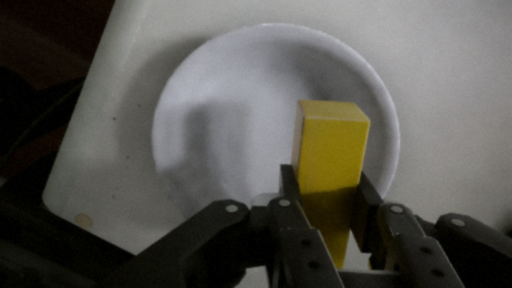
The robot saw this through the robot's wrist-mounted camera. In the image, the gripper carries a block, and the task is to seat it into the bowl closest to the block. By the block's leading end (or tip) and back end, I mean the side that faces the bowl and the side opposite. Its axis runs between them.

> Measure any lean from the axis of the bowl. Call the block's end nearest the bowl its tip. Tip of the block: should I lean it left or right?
Right.

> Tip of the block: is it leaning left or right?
Left.

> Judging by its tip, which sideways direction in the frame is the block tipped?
Left

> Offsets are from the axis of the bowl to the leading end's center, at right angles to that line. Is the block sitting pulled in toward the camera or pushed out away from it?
Pushed out away from the camera, 6.5 mm.

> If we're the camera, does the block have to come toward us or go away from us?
toward us

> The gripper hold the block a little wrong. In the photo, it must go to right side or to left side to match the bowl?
Left side

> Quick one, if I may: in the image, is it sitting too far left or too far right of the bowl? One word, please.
right
